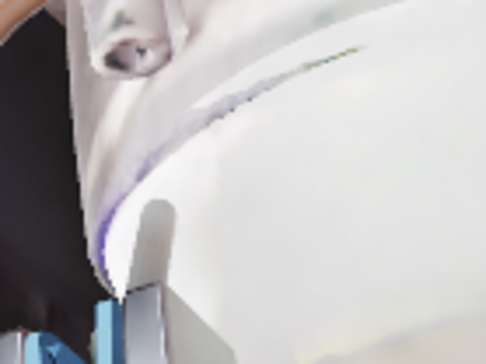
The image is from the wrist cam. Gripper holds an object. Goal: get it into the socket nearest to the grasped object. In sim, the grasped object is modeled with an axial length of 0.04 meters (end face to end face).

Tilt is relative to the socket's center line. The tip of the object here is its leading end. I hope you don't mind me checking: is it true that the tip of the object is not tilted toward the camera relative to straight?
Yes
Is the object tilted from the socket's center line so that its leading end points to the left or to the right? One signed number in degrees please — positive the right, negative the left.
10
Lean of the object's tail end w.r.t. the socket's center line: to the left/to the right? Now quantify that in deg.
Left, 10°
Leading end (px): (159, 211)
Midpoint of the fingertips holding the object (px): (111, 349)
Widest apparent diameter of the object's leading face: 37 px
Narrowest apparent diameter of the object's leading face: 31 px
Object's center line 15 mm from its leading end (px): (150, 265)
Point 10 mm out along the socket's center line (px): (140, 105)
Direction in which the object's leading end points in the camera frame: [0.18, -0.37, 0.91]
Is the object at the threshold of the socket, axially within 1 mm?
No
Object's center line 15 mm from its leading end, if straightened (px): (173, 299)
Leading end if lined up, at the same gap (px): (156, 210)
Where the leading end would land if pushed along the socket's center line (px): (135, 60)
